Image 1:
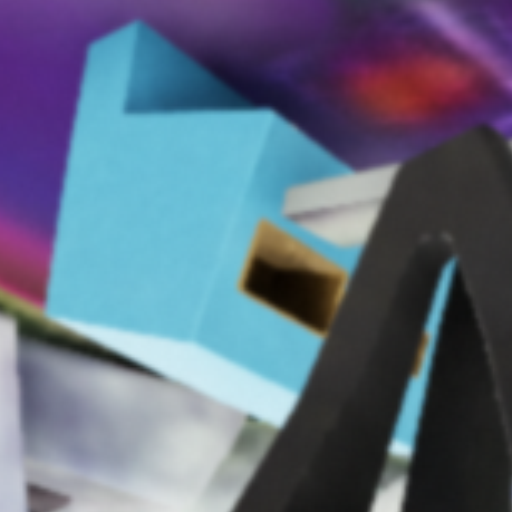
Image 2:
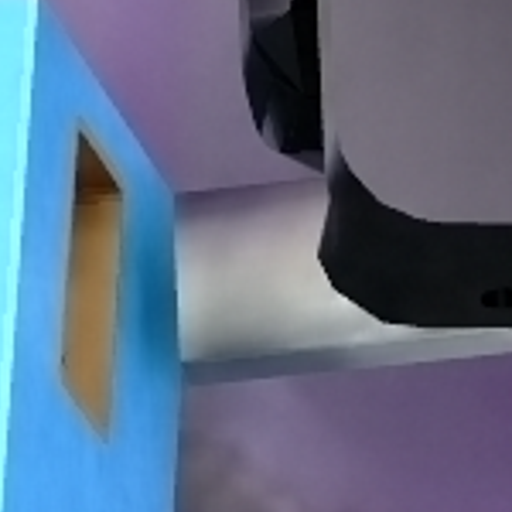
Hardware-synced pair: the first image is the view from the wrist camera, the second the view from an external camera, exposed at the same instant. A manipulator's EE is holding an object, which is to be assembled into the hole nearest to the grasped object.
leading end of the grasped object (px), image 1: x=316, y=218
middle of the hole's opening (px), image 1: x=295, y=280
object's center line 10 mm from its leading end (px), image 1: x=367, y=209
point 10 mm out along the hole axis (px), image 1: x=345, y=285
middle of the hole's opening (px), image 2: x=93, y=279
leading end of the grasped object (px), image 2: x=181, y=289
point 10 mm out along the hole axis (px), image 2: x=234, y=266
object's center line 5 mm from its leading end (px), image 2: x=253, y=282
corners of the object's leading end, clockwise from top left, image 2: x=172, y=190, x=183, y=218, x=191, y=389, x=180, y=362
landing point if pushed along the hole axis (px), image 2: x=134, y=294
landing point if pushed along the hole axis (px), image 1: x=299, y=217
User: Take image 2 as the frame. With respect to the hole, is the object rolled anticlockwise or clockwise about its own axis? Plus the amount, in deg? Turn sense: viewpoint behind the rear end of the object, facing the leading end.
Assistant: 3 degrees anticlockwise
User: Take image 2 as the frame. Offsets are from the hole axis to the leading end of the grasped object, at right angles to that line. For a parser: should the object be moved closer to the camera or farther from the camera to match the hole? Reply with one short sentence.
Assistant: It should be moved closer to the camera.
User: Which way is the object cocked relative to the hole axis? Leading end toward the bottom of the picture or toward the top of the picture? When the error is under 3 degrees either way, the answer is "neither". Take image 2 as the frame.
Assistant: neither
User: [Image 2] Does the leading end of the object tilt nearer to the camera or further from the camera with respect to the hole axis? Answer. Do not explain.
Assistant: nearer
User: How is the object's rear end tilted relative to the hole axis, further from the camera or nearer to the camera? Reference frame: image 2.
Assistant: further
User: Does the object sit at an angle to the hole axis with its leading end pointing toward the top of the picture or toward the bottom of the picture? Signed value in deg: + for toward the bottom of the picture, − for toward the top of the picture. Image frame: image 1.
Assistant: 9
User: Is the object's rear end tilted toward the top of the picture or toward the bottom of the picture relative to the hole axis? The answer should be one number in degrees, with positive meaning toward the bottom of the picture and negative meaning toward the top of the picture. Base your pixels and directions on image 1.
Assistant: -9
